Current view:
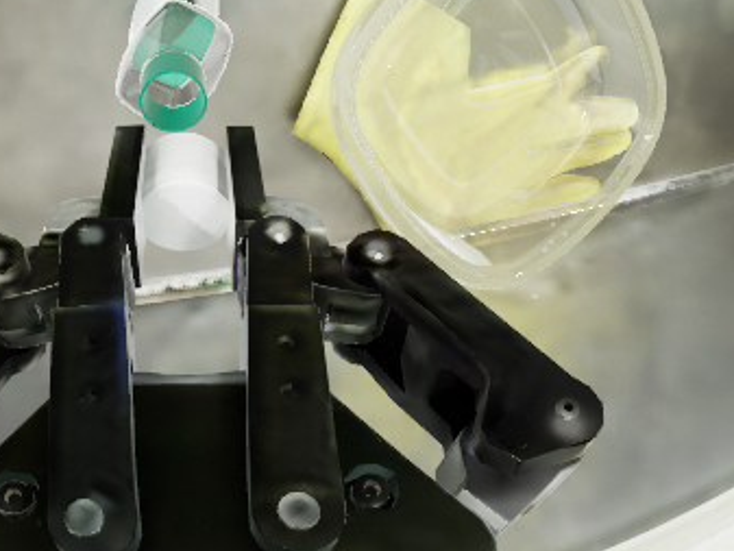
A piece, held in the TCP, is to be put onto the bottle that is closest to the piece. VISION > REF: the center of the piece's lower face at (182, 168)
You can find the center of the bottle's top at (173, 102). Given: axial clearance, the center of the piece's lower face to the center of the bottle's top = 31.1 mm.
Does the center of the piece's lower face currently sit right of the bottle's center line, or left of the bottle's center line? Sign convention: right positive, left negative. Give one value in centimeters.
+0.2
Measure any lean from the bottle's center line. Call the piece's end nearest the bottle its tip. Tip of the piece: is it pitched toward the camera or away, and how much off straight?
Toward, 8.5°
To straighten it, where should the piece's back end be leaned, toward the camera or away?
It should be leaned toward the camera.
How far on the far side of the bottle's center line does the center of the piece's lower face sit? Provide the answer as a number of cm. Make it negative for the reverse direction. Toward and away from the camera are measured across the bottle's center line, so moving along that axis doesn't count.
+0.5
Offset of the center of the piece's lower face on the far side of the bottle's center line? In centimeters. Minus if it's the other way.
+0.5
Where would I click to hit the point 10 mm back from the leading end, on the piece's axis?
(183, 194)
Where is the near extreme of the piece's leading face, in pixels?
(182, 132)
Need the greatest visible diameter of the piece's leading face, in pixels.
89
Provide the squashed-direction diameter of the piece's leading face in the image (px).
69
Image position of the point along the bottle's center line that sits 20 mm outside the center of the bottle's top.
(173, 132)
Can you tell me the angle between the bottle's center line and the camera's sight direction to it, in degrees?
24.1
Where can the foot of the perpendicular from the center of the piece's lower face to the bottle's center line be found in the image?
(173, 152)
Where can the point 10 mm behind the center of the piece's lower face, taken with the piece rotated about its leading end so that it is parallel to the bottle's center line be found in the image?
(183, 189)
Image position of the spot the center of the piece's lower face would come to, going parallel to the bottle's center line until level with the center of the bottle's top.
(181, 116)
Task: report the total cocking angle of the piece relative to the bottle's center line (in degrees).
8.5
